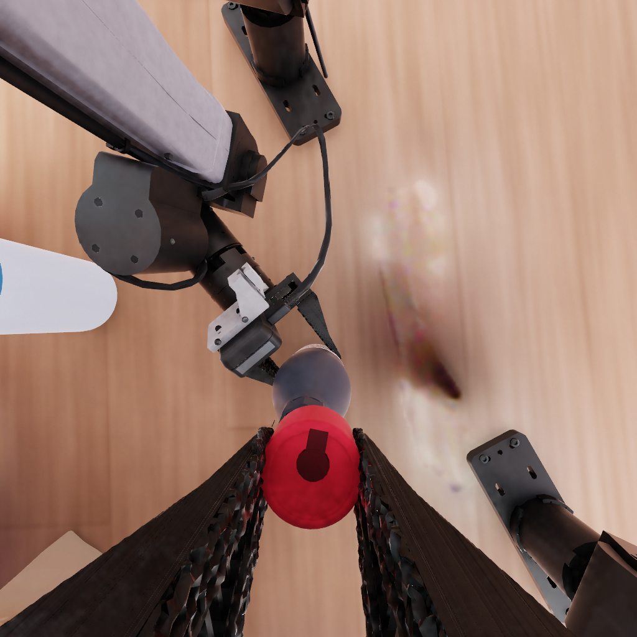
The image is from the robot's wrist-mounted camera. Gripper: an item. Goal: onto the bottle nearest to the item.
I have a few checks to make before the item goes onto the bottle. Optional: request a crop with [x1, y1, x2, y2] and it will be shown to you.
[270, 360, 420, 510]
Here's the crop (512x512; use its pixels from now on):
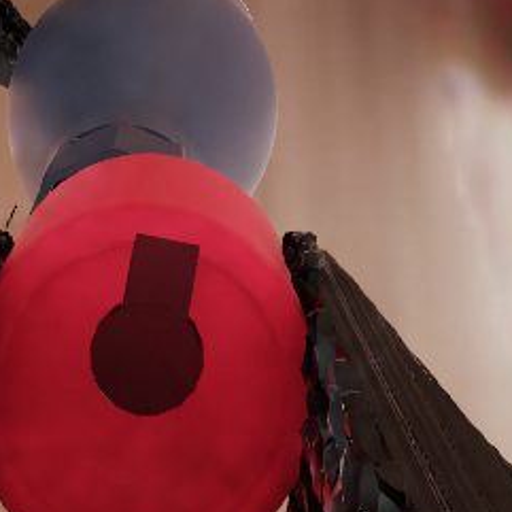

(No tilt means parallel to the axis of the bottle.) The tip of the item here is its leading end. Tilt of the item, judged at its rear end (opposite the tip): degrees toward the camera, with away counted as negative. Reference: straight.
2°

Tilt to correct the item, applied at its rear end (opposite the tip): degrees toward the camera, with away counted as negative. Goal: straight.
-2°

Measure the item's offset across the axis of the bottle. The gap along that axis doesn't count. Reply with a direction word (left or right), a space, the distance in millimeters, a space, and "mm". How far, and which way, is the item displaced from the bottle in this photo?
right 5 mm

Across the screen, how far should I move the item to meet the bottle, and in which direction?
5 mm to the left

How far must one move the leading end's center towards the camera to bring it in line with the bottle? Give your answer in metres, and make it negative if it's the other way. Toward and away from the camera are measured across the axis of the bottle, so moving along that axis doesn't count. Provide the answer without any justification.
-0.005

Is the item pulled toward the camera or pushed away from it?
pulled

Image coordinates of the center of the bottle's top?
(113, 245)

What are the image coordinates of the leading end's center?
(148, 300)

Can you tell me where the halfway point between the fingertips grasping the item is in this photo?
(147, 284)

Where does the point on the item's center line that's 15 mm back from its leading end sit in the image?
(142, 370)

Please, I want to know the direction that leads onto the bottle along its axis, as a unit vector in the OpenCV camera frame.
[0.03, 0.04, 1.00]

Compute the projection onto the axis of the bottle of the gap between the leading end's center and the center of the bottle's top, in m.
0.024 m

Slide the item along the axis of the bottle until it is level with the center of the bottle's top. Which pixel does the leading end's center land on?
(156, 217)
